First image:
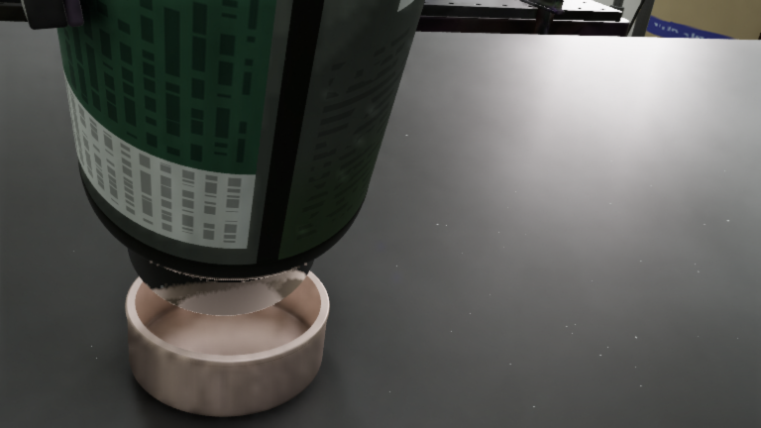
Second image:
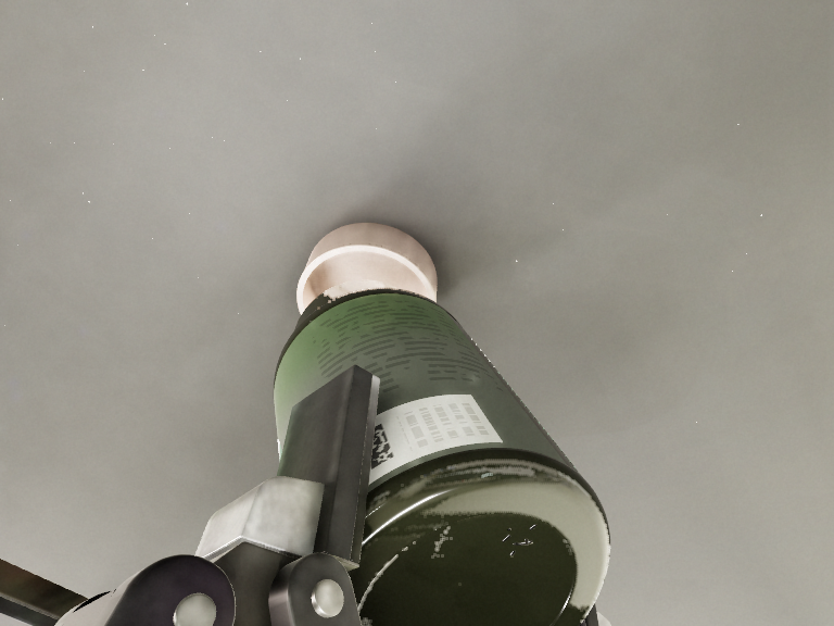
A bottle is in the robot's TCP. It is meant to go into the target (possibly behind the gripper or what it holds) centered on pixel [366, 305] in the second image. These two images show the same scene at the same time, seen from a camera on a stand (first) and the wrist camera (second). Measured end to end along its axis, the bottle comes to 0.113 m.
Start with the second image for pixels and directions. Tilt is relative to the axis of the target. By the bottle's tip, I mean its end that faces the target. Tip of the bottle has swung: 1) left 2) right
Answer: 1

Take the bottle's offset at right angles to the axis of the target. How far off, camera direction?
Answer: 2.1 mm too far from the camera.

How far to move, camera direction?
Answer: 2.1 mm toward the camera.

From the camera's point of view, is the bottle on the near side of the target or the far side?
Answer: The far side.

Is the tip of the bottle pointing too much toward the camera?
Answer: No

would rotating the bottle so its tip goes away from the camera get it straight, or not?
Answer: no

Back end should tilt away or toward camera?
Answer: away
